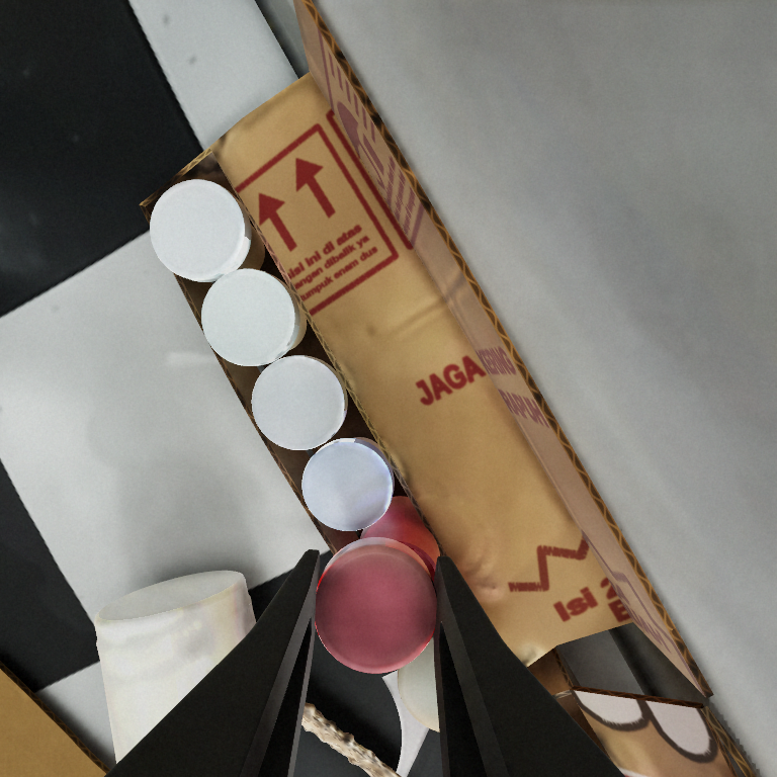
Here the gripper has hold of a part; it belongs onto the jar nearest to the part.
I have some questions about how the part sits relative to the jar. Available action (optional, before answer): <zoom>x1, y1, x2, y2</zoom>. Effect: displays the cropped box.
<zoom>250, 450, 490, 690</zoom>
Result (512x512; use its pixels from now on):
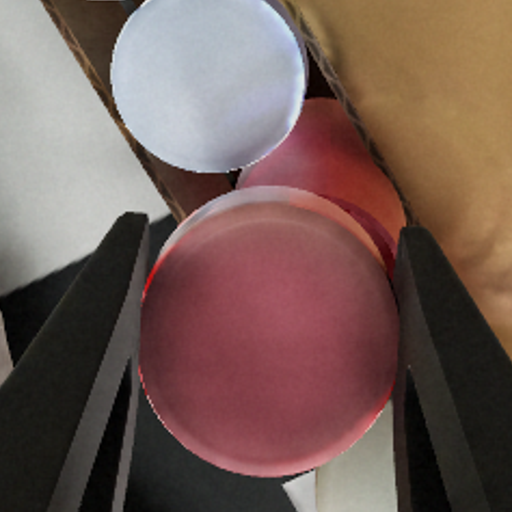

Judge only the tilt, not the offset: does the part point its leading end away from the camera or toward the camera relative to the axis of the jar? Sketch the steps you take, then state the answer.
Leading end at [269, 312]
10 mm back along its center line: [269, 342]
If it were straight, that would be at [262, 356]
The difference has a component of 13.9 px toward the camera
At about 8.63 px/mm, that's 13.9 / 8.63 = 1.6 mm
Its back end leans asin(1.6 / 10) = 9° that way, so its leading end points away from the camera
So: away

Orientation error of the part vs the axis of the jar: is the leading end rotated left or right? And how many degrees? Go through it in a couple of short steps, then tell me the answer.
Leading end at [269, 312]
10 mm back along its center line: [269, 342]
If it were straight, that would be at [262, 356]
The difference has a component of 5.1 px right
At about 8.95 px/mm, that's 5.1 / 8.95 = 0.6 mm
Its back end leans asin(0.6 / 10) = 3° that way, so its leading end points left
So: left, 3 degrees

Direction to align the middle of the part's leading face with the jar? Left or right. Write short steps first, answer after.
Leading end at [269, 312], jar at [310, 289]
Gap along the axis ≈ 6.6 mm
Pushed straight on, it lands at [273, 287]
Its miss has a component of 37.2 px left
Scale that way ≈ 7.86 px/mm
Offset = 37.2 / 7.86 = 4.7 mm
So: right

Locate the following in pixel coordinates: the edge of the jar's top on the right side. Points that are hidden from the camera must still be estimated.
[409, 303]

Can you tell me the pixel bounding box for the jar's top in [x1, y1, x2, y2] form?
[213, 194, 408, 383]

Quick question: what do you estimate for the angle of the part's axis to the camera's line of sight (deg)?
18 degrees

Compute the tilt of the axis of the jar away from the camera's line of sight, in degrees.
26 degrees

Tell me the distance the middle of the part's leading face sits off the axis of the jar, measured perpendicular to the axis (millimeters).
4.8 mm

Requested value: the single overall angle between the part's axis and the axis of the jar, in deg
10 degrees
